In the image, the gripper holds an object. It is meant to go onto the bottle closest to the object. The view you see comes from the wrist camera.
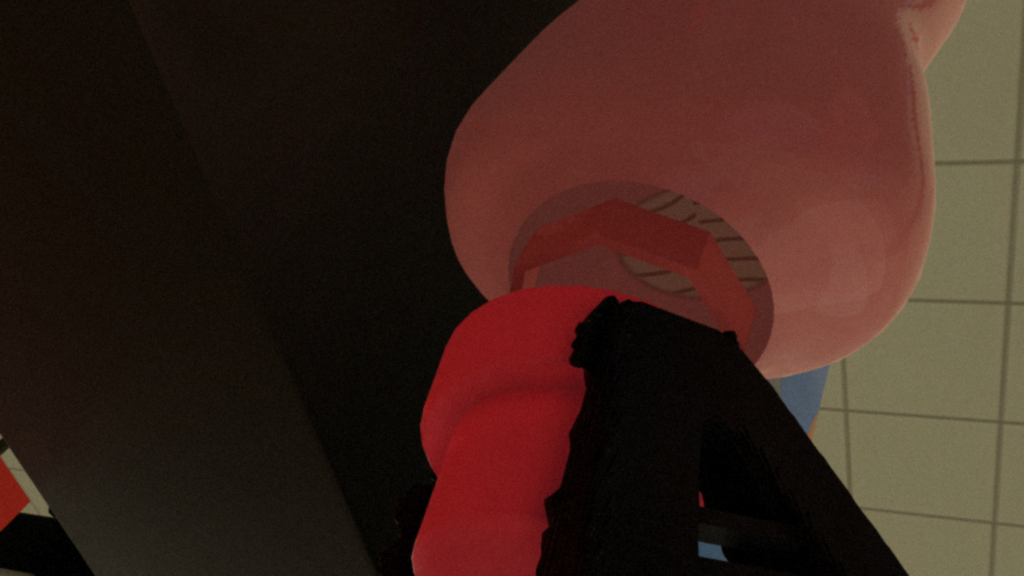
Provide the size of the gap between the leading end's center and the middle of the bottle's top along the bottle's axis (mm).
6.4 mm
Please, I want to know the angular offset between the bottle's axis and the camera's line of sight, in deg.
43°
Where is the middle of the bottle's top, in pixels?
(615, 340)
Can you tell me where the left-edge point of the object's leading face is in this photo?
(444, 351)
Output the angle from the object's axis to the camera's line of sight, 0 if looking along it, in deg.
49°
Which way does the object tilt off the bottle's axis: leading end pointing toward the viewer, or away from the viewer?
Toward
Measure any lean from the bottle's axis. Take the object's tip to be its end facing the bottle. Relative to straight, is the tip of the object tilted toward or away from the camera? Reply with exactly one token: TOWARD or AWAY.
TOWARD
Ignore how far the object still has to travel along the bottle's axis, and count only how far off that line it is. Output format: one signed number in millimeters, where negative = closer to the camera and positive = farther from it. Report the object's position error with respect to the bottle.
4.6
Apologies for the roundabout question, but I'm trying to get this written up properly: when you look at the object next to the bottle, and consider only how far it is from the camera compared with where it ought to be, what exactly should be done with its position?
Move it closer to the camera
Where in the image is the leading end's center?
(588, 399)
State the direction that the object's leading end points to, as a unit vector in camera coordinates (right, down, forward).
[0.23, -0.66, 0.71]
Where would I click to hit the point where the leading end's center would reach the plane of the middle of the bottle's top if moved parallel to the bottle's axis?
(604, 365)
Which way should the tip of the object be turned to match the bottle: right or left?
Right
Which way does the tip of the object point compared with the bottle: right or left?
Left
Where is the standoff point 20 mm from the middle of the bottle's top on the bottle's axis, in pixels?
(563, 457)
